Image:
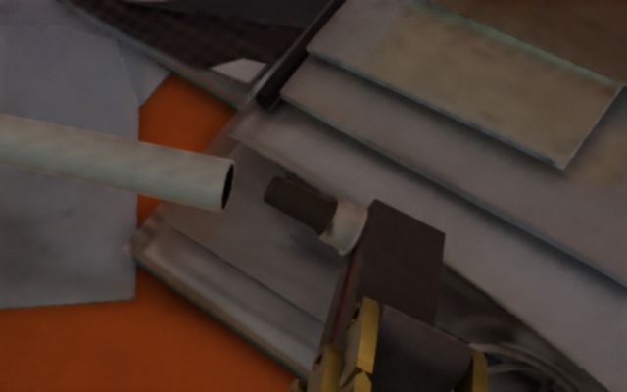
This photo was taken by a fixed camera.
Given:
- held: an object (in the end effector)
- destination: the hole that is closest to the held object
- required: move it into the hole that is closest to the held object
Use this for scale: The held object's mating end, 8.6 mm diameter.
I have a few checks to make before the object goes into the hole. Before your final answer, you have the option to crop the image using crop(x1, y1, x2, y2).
crop(160, 70, 380, 290)
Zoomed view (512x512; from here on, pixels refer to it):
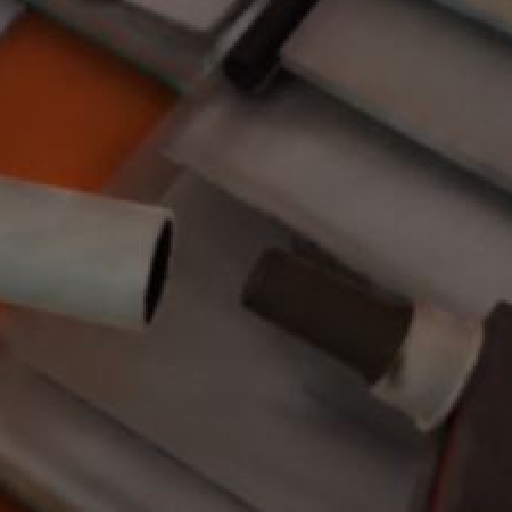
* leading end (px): (254, 275)
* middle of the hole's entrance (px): (159, 271)
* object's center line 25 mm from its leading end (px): (436, 368)
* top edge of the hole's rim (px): (170, 218)
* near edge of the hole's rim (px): (149, 269)
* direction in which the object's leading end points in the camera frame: [-0.87, -0.45, -0.20]
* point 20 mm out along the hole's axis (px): (320, 305)
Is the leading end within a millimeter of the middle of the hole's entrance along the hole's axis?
no
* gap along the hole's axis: 12 mm
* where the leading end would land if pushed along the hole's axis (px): (159, 255)
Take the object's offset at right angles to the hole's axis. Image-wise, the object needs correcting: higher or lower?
Lower
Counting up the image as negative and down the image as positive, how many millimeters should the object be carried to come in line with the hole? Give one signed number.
+2 mm
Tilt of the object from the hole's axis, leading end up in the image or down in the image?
up
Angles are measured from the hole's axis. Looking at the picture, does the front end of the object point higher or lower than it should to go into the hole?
higher
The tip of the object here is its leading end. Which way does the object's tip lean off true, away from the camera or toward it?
Toward
